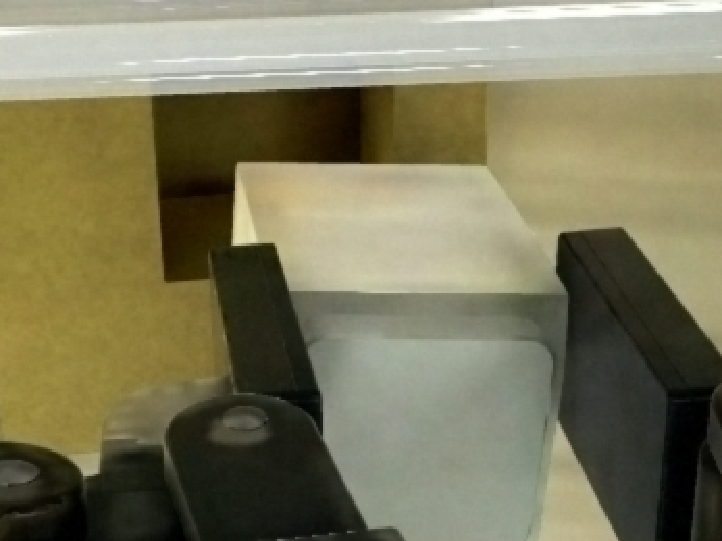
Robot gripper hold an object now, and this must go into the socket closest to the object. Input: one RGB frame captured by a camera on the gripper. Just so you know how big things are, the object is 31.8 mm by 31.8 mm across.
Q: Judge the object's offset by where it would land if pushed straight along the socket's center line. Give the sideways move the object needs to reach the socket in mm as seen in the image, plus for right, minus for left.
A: -5.6 mm
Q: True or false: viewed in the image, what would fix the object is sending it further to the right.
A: False
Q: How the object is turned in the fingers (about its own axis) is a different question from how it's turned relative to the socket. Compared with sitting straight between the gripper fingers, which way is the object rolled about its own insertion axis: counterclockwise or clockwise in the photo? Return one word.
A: clockwise
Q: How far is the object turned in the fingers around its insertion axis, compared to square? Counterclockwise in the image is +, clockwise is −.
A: -5°
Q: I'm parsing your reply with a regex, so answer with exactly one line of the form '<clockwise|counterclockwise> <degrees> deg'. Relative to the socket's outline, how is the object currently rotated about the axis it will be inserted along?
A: clockwise 6 deg
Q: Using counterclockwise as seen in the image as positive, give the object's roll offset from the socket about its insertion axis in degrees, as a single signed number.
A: -6
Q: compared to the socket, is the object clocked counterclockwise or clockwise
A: clockwise
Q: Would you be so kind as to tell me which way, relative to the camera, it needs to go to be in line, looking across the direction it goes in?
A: Toward the camera
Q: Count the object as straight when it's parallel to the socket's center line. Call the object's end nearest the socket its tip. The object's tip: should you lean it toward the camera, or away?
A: toward
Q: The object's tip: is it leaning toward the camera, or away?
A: away
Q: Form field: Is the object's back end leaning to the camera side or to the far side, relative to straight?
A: The back end leans 6° to the camera side.
